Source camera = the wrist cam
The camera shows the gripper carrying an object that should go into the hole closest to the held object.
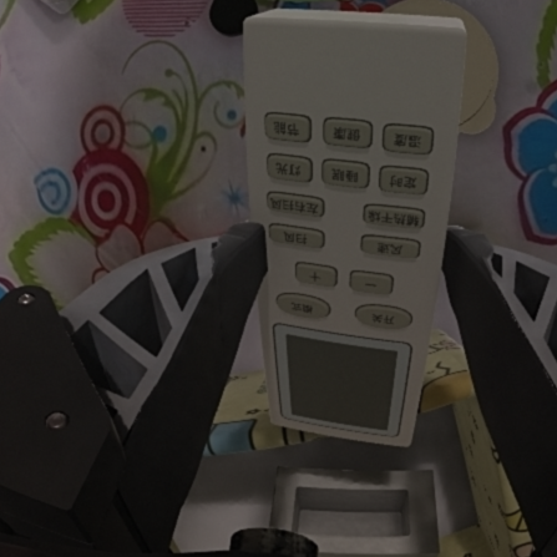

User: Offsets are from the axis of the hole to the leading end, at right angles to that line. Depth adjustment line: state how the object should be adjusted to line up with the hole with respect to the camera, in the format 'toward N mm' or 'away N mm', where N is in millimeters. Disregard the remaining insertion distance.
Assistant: toward 7 mm
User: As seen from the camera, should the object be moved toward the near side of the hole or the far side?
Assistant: near
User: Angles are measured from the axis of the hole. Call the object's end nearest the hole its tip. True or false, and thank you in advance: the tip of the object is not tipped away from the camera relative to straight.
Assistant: True
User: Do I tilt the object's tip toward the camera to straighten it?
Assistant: No.
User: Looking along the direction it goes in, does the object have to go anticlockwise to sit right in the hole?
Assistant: Yes
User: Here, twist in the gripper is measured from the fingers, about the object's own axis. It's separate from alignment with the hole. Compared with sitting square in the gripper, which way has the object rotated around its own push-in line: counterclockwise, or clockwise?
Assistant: It has rotated clockwise, by 11 degrees.
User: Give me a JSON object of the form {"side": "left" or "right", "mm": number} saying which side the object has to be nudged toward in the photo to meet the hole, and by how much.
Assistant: {"side": "right", "mm": 4}
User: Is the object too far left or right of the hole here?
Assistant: left
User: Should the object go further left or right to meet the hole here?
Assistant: right
